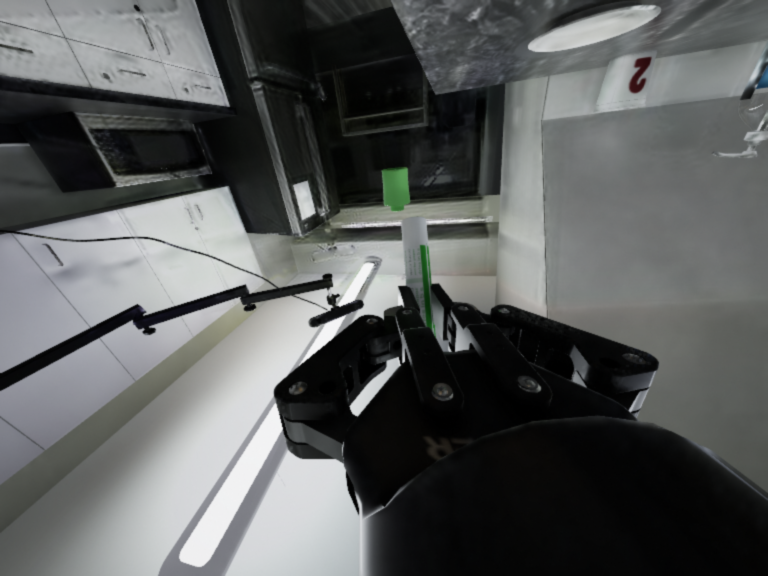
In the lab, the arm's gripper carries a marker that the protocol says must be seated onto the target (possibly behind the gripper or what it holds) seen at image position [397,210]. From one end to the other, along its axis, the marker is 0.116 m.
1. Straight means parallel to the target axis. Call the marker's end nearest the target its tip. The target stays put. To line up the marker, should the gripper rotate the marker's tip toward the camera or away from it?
Rotate the tip 33° toward the camera.

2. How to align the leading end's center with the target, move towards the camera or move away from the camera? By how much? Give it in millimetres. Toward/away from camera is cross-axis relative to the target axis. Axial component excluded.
Can't tell exactly from this view: somewhere between 7.0 mm away and 21.0 mm away. A closer look or another angle would help.

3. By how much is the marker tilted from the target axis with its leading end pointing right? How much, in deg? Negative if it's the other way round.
-1
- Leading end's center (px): [413, 220]
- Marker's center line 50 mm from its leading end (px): [419, 293]
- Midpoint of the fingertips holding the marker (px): [418, 298]
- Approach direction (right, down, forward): [-0.10, -0.87, -0.48]
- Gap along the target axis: 5.0 mm
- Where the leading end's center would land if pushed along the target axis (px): [413, 212]
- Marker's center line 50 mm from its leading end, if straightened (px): [416, 284]
